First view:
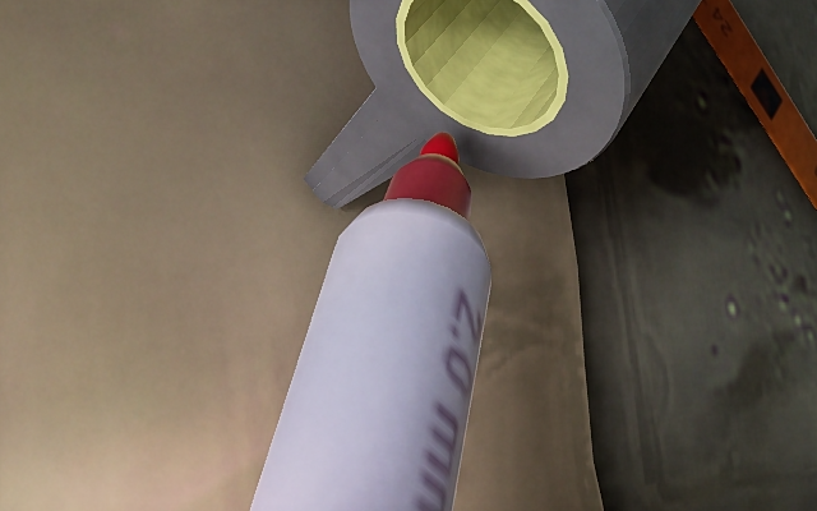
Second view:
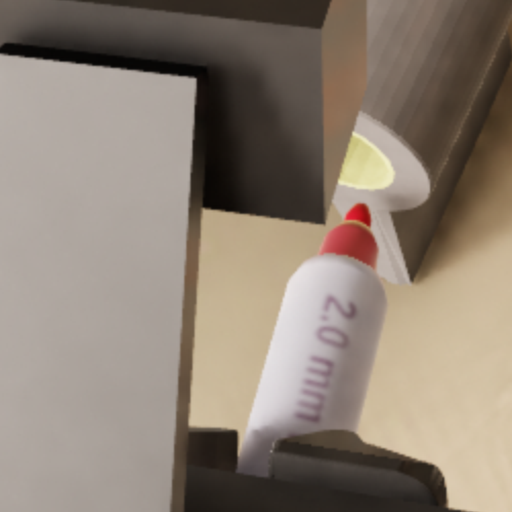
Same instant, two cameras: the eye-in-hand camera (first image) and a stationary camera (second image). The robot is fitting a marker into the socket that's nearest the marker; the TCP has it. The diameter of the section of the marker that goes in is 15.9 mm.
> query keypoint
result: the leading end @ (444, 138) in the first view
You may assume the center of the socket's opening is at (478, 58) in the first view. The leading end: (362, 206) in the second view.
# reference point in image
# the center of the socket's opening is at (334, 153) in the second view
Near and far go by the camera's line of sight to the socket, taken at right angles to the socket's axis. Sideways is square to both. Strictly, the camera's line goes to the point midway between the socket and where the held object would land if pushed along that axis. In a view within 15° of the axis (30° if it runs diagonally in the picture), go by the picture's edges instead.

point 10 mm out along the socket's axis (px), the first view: (433, 113)
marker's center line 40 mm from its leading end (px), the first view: (369, 443)
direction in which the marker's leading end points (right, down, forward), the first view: [0.19, -0.74, 0.65]
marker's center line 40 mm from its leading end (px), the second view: (310, 397)
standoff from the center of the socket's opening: 3.3 mm
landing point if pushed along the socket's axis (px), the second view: (369, 189)
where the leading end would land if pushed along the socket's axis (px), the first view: (457, 120)
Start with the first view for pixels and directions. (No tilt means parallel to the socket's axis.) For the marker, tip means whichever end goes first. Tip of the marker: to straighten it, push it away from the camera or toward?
Toward
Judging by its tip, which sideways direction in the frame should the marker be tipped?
Right
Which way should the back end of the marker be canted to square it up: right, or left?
It should be canted left.
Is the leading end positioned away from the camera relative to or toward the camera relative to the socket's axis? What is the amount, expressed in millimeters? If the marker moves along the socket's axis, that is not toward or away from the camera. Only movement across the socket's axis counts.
away, 9.8 mm
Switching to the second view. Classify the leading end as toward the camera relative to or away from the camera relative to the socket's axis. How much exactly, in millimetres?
away, 6.7 mm
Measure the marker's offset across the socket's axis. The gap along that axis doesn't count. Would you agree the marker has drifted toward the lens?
No
